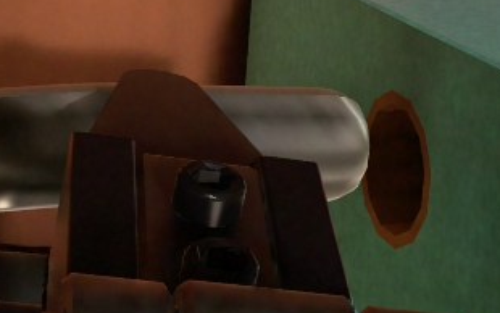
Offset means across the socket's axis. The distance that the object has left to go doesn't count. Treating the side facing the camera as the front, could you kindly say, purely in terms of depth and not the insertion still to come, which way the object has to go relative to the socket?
Toward the back

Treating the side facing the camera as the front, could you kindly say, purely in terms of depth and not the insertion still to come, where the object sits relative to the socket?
In front of it

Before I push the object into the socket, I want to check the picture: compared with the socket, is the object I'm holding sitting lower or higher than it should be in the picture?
higher

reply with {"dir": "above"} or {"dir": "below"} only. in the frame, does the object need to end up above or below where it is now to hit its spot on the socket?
{"dir": "below"}

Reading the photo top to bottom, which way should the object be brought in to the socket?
Toward the bottom

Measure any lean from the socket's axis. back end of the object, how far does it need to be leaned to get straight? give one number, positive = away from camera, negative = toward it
+1.5°

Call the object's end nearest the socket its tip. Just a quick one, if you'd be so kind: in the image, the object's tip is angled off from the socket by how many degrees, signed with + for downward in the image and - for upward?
+2.9°

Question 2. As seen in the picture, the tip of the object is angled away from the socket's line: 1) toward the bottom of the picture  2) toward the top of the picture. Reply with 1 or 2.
1
